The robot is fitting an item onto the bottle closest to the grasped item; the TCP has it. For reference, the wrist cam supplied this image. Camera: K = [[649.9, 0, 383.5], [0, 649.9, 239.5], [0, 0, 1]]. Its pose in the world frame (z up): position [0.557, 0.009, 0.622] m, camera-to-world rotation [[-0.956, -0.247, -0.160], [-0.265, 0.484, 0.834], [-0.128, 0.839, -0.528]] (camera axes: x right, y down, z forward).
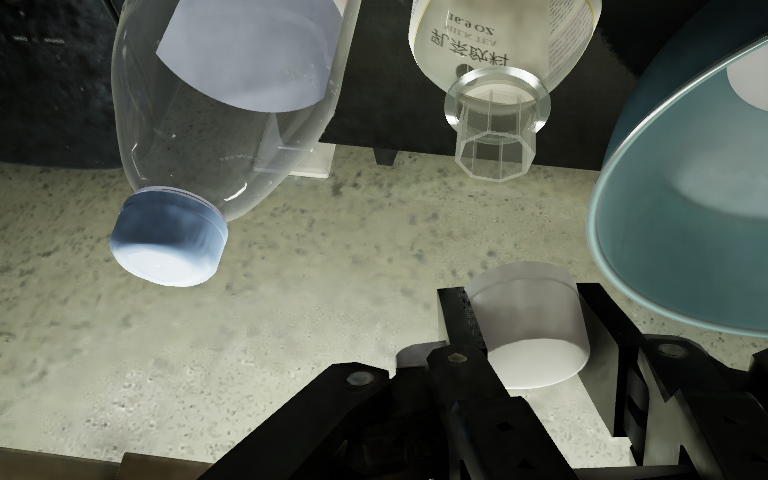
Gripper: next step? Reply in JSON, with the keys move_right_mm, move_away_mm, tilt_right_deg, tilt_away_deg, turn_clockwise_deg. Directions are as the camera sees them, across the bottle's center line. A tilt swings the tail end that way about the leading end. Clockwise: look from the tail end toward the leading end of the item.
{"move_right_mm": -7.7, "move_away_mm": 2.2, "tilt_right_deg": -9, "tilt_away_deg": 5, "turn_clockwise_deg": 0}
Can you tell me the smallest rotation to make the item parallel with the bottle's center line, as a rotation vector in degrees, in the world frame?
[-8, 7, 0]
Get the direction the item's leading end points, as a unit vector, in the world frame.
[0.11, 0.15, -0.98]
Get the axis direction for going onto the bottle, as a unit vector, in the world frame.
[0.00, 0.00, -1.00]
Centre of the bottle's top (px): (494, 157)
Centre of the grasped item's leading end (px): (517, 294)
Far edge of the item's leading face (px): (516, 324)
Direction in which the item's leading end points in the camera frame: [-0.02, -0.78, 0.62]
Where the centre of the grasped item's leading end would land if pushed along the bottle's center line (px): (520, 153)
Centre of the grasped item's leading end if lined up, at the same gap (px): (487, 297)
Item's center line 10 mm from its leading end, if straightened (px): (517, 330)
